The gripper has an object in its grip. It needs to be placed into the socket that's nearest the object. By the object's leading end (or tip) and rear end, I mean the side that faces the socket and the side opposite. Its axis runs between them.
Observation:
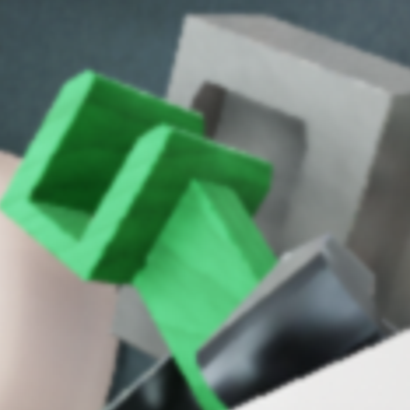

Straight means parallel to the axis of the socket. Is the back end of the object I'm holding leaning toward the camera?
Yes.

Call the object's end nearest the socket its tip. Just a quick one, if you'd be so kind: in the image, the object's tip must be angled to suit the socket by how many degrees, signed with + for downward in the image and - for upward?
-13.9°

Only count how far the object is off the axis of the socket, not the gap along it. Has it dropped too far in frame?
Yes

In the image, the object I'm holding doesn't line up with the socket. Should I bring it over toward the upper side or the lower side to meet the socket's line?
upper

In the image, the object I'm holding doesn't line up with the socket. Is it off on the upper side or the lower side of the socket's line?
lower

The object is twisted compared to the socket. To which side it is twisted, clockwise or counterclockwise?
Clockwise

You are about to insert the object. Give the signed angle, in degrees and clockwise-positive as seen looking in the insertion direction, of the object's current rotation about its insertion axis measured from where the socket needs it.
+9.6°
